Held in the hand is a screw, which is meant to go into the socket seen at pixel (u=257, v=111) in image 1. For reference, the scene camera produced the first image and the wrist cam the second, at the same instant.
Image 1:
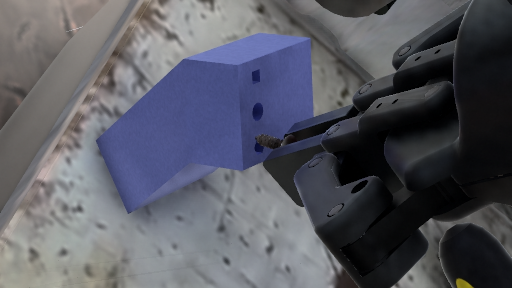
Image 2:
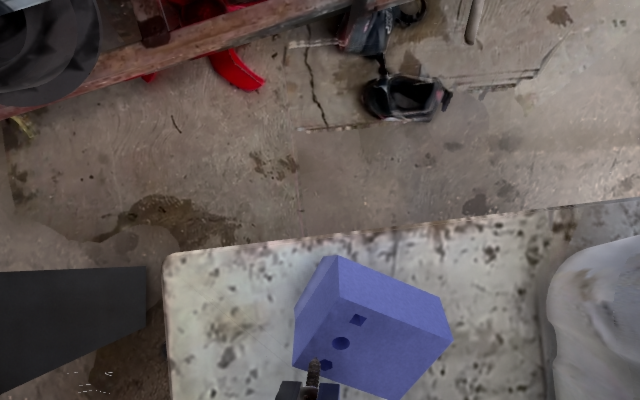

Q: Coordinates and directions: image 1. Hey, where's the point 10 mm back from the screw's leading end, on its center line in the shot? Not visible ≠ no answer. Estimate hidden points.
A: x=278, y=144
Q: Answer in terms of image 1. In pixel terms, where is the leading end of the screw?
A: x=255, y=137
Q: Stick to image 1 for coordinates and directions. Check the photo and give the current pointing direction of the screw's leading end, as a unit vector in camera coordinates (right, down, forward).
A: [-0.78, -0.25, 0.58]
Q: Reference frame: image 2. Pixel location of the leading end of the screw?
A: x=315, y=357
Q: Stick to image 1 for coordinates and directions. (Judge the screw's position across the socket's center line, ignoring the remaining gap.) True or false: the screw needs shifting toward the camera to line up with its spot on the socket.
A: False
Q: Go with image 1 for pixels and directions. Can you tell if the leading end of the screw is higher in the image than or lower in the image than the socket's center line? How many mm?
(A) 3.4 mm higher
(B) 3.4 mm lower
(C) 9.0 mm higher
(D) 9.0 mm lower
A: D
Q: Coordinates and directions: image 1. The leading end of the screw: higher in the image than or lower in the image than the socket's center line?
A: Lower
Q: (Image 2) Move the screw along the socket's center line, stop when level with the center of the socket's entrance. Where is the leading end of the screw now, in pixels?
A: x=315, y=351
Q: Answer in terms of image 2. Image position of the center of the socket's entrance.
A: x=340, y=343
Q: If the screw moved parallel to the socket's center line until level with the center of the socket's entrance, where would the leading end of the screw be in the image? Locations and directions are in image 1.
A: x=248, y=136
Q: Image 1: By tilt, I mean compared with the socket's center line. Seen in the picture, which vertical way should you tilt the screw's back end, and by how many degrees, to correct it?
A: Up, 8°
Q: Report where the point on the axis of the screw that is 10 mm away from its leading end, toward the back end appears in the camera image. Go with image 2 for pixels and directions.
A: x=312, y=383
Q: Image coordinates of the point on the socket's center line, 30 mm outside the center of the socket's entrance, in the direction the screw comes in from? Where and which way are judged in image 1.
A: x=330, y=121
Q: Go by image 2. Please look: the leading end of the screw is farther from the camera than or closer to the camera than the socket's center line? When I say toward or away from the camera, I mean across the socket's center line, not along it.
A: Farther
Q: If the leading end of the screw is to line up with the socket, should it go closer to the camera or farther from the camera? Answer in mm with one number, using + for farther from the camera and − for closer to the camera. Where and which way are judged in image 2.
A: -3.7
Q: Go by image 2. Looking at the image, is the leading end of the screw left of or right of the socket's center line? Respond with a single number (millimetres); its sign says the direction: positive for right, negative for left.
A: -8.9
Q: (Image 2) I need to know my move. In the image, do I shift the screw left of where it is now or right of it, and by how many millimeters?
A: Right of it, 8.9 mm
